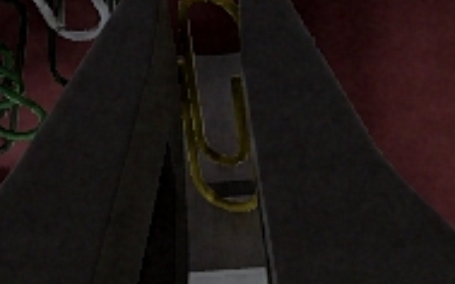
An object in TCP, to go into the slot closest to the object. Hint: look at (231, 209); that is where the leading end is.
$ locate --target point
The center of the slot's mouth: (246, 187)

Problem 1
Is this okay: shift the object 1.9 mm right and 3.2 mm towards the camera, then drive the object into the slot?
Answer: No. That move goes the wrong way. Tilt the object's rear end 5 degrees towards the camera, pivoting on its leading end. Roll it 23 degrees counterclockwise, as seen from its rear end. Move the object 1.9 mm right and 3.2 mm away from the camera. Then guide it straight in.

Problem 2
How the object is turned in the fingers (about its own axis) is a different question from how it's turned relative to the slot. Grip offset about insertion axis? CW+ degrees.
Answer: +22°

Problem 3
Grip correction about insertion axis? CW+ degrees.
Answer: -22°

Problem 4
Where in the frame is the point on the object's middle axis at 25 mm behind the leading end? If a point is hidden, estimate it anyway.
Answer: (207, 28)

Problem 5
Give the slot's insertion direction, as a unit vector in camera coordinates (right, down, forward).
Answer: [0.10, 0.76, 0.65]

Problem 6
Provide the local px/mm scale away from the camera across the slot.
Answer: 7.4

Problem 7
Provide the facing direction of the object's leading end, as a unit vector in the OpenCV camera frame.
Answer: [0.11, 0.81, 0.57]

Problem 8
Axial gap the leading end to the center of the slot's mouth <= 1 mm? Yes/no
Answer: yes

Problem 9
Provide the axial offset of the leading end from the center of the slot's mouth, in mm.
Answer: 0.7 mm

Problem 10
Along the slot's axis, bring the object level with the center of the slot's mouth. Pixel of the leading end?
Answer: (231, 213)

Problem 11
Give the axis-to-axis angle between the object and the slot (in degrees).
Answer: 5 degrees
